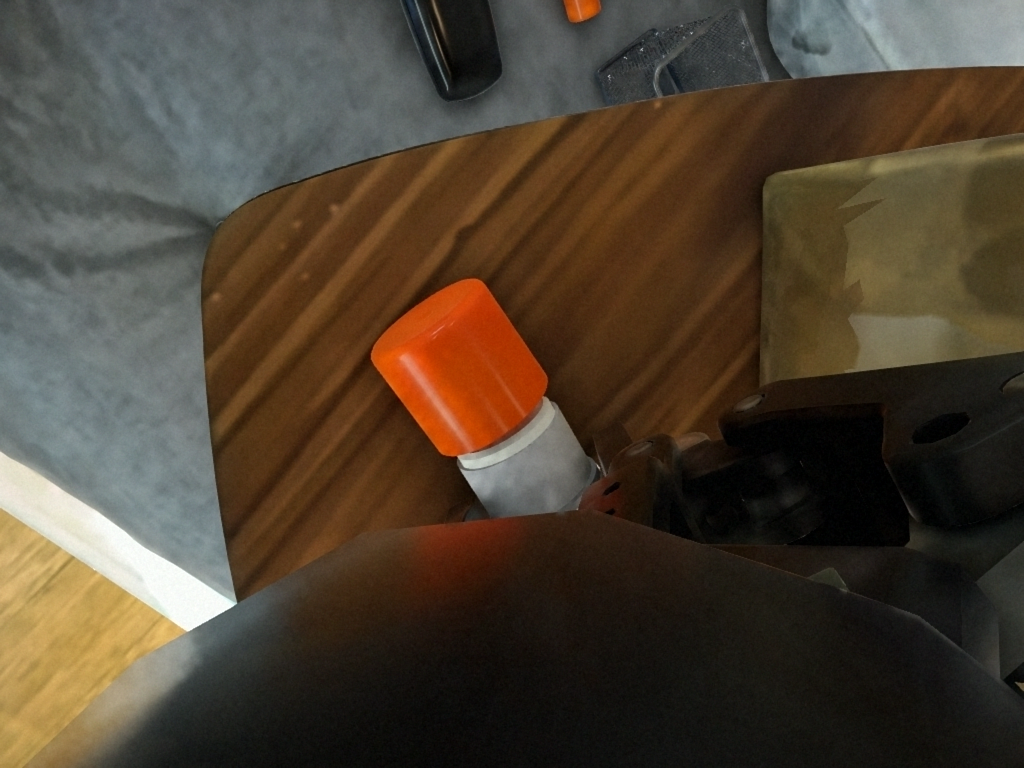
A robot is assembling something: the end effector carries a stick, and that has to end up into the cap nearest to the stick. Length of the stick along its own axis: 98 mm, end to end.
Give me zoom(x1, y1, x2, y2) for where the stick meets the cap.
zoom(400, 360, 600, 560)
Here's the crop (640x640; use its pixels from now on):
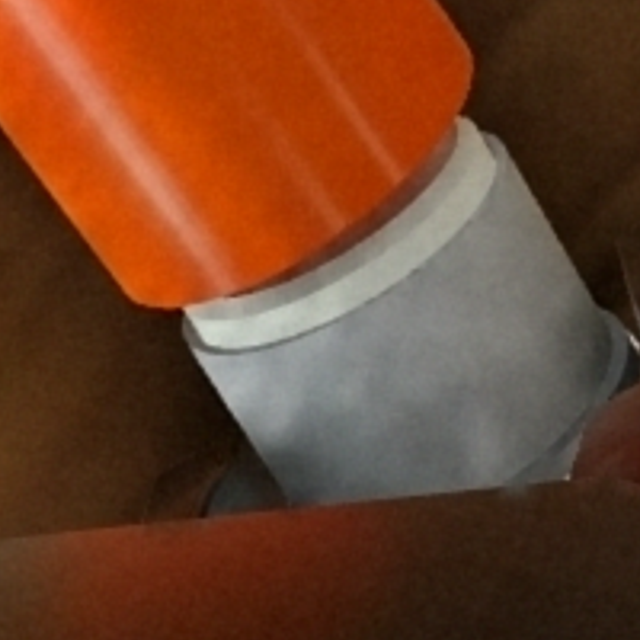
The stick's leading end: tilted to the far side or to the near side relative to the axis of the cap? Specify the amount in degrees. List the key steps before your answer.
Leading end at (318, 199)
20 mm back along its center line: (465, 437)
If it were straight, that would be at (479, 422)
The difference has a component of 4.4 px to the near side
At about 6.9 px/mm, that's 4.4 / 6.9 = 0.6 mm
Its rear end leans asin(0.6 / 20) = 2° that way, so its leading end points to the far side
=> 2° to the far side
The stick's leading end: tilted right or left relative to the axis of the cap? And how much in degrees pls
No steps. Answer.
4° right
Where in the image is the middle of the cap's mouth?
(297, 168)
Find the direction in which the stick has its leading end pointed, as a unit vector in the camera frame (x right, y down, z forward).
[-0.49, -0.82, -0.30]
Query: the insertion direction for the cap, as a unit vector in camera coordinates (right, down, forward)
[-0.54, -0.77, -0.34]
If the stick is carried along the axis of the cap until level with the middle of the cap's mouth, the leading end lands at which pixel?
(297, 169)
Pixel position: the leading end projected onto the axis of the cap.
(319, 197)
